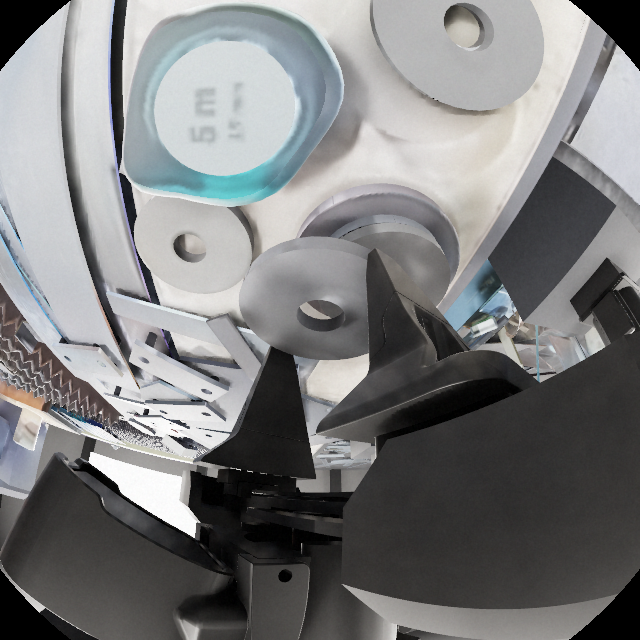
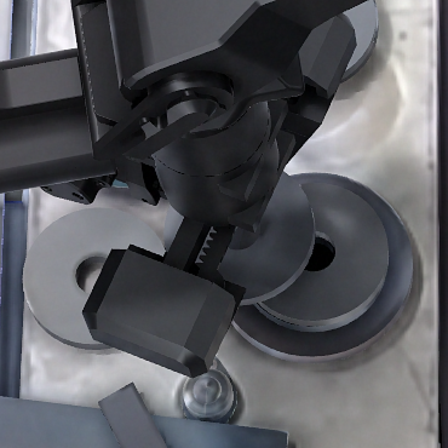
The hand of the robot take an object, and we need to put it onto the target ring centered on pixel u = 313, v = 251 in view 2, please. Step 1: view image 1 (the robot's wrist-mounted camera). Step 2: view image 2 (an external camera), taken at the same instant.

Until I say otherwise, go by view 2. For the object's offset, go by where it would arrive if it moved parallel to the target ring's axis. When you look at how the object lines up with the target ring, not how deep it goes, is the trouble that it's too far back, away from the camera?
Yes
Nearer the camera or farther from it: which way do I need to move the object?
Nearer the camera.
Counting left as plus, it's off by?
34.4 mm
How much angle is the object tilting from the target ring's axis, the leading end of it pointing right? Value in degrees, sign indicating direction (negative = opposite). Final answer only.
4.8
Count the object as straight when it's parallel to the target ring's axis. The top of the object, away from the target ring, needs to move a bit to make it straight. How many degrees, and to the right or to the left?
4.8° to the right
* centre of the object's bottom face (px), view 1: [322, 304]
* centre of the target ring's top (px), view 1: [385, 289]
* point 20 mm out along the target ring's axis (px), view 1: [391, 318]
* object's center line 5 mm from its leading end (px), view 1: [321, 312]
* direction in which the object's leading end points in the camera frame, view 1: [0.08, -0.77, 0.63]
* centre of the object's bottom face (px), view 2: [240, 234]
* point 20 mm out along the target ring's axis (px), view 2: [311, 235]
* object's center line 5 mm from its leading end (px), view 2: [239, 231]
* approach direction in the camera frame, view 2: [0.02, 0.37, 0.93]
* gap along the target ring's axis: 18.3 mm
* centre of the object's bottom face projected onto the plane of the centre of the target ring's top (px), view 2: [243, 249]
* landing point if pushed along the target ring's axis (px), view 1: [321, 277]
